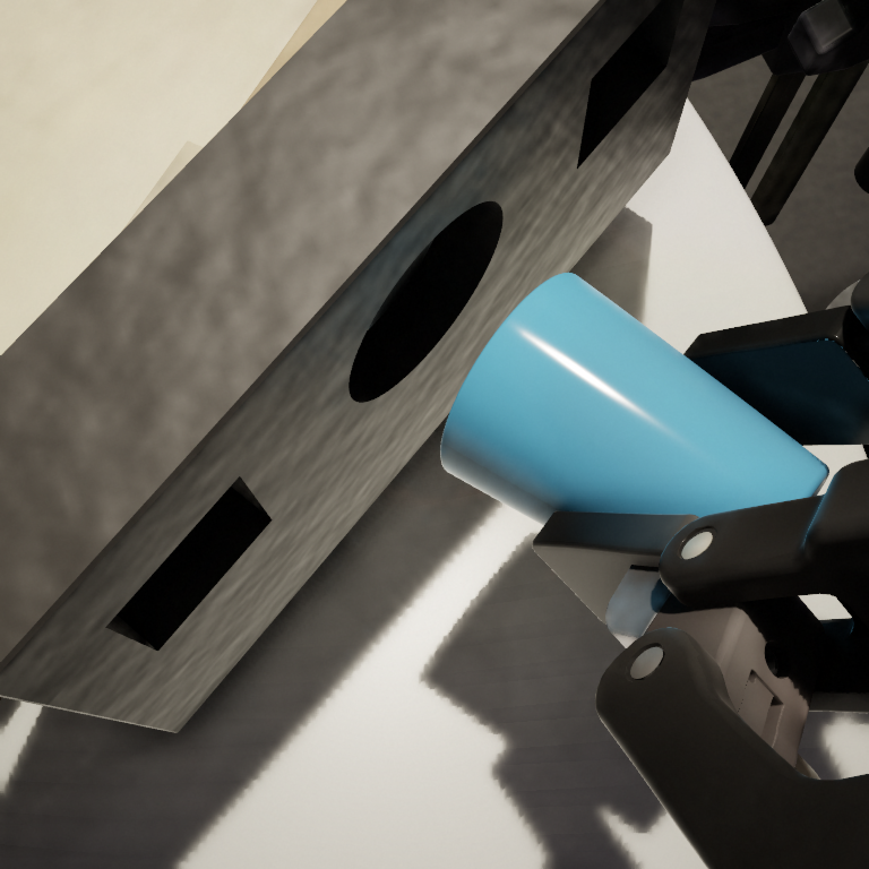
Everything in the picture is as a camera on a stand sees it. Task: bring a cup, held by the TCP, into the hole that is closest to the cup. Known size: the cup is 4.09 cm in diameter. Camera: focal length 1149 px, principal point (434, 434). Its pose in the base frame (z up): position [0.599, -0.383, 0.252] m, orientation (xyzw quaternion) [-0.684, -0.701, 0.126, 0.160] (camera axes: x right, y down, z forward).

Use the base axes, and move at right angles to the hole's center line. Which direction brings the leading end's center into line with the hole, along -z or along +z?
+z
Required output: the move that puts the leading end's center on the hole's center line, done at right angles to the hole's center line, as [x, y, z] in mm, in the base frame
[1.5, -1.2, 6.7]
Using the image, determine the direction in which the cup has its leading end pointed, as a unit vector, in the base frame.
[-0.61, -0.78, -0.12]
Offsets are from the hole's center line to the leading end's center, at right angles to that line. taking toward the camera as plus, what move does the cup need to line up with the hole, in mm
+6.9 mm
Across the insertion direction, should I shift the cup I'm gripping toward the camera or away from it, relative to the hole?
I should shift it toward the camera.
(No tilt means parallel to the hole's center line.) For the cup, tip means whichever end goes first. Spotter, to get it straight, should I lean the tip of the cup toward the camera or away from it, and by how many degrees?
Toward the camera, 6°
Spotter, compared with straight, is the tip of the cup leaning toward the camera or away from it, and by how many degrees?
Away from the camera, 6°
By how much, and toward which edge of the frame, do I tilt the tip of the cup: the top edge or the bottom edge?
4° toward the top edge
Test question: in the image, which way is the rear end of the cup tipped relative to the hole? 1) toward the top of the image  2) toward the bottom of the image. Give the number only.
1
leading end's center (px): (511, 374)
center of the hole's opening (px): (428, 304)
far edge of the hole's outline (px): (452, 323)
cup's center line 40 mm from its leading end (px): (706, 500)
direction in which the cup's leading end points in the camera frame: [-0.78, -0.54, 0.32]
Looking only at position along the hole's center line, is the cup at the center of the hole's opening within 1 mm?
no
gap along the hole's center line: 17.6 mm
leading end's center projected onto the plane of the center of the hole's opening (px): (433, 316)
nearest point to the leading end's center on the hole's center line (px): (508, 364)
